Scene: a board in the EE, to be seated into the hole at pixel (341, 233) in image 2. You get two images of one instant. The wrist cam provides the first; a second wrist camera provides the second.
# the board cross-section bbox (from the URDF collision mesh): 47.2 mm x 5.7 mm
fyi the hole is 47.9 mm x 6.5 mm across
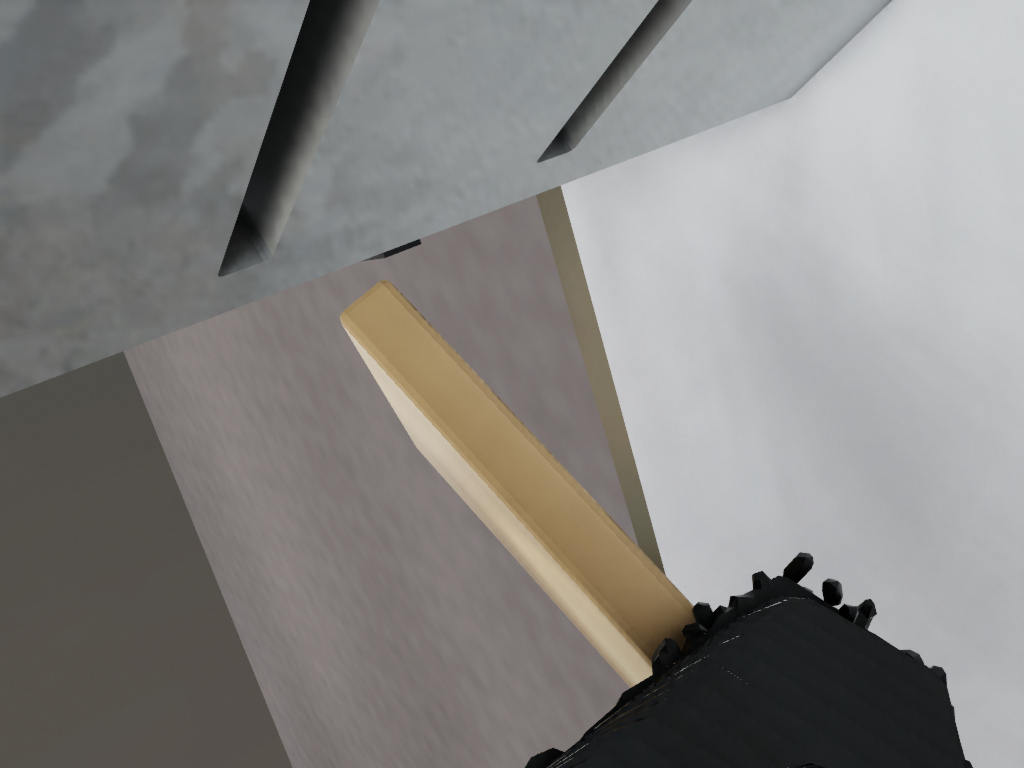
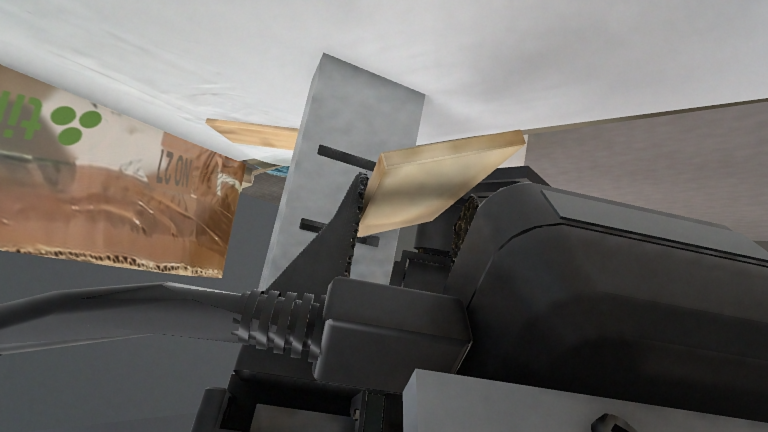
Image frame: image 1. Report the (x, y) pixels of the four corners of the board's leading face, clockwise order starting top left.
[333, 314], [384, 272], [447, 416], [413, 444]
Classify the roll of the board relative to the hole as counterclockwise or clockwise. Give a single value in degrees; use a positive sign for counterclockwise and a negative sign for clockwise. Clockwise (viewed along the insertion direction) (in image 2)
24
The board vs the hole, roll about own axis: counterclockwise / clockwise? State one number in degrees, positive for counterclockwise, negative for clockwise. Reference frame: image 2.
24
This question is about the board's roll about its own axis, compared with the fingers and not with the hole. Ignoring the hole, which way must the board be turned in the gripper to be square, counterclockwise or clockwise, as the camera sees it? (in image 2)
It must be turned clockwise in the gripper.
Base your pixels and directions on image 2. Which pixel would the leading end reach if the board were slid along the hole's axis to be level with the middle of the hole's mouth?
[380, 226]
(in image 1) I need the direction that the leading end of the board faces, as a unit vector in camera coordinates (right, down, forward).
[-0.66, -0.70, 0.26]
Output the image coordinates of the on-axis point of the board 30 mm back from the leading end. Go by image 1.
[590, 583]
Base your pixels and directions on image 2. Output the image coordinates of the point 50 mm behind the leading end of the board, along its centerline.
[415, 197]
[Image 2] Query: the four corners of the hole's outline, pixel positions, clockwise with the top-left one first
[301, 217], [380, 237], [378, 247], [298, 228]
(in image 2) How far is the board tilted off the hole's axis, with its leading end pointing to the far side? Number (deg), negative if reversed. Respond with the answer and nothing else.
9
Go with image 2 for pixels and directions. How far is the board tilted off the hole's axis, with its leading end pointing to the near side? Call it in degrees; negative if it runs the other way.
-9
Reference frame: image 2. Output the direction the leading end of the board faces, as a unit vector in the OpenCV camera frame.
[-0.18, 0.26, 0.95]
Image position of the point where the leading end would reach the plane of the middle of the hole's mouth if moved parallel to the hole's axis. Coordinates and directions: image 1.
[322, 236]
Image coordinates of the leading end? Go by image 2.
[392, 224]
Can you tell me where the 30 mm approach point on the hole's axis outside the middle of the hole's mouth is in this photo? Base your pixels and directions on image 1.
[460, 439]
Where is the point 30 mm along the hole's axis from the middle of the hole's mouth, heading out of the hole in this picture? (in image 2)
[356, 230]
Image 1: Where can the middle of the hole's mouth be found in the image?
[290, 146]
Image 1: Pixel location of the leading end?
[401, 375]
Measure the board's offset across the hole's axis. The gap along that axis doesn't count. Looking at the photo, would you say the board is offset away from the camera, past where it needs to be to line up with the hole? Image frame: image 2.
Yes
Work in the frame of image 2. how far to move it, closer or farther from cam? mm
closer, 25 mm
